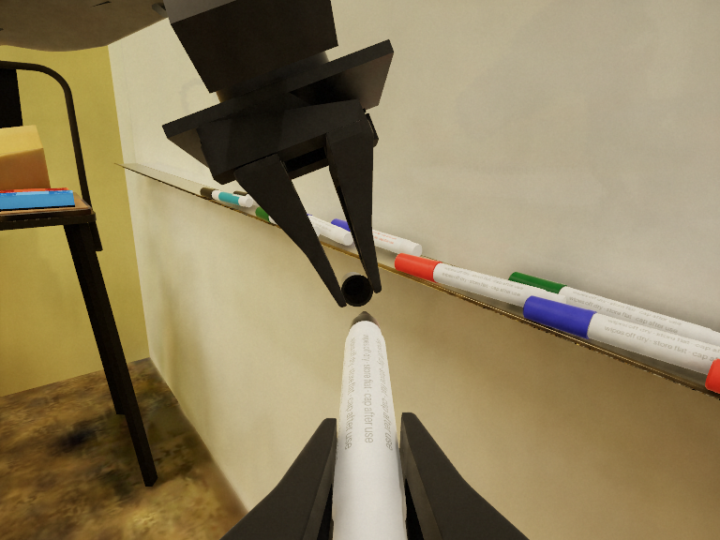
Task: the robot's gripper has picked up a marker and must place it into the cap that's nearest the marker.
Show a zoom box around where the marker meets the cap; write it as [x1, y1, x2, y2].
[320, 260, 420, 360]
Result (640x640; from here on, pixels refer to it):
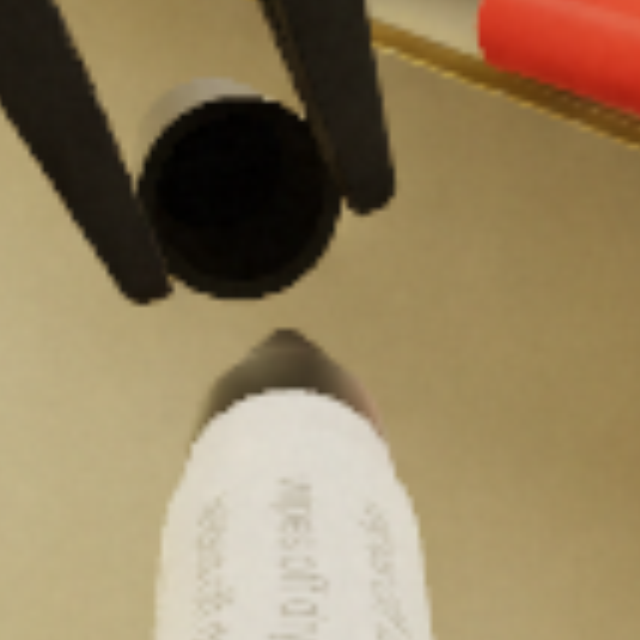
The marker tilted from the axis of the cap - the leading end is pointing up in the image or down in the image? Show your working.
Leading end at [285, 343]
30 mm back along its center line: [289, 510]
If it were straight, that would be at [327, 419]
The difference has a component of 92.5 px down in the image
At about 15.71 px/mm, that's 92.5 / 15.71 = 5.9 mm
Its tail end leans asin(5.9 / 30) = 11° that way, so its leading end points up in the image
Answer: up
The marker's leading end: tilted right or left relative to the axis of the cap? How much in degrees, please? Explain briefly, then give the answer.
Leading end at [285, 343]
30 mm back along its center line: [289, 510]
If it were straight, that would be at [327, 419]
The difference has a component of 37.1 px left
At about 15.81 px/mm, that's 37.1 / 15.81 = 2.3 mm
Its tail end leans asin(2.3 / 30) = 4° that way, so its leading end points right
Answer: 4° right
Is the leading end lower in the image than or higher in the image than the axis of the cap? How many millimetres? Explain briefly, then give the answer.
Leading end at [285, 343], cap at [239, 198]
Gap along the axis ≈ 35.2 mm
Pushed straight in, it lands at [249, 278]
Its miss has a component of 79.5 px down in the image
Scale that way ≈ 11.55 px/mm
Offset = 79.5 / 11.55 = 6.9 mm
Answer: 6.9 mm lower
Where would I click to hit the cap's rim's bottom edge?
[239, 282]
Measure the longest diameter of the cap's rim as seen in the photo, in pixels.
167
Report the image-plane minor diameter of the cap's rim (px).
163
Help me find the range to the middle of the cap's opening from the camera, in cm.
23.9 cm
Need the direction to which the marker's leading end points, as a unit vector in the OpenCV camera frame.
[0.00, -0.26, 0.97]
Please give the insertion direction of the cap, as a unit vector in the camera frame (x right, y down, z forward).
[-0.08, -0.06, 1.00]
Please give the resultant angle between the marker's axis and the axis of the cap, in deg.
12
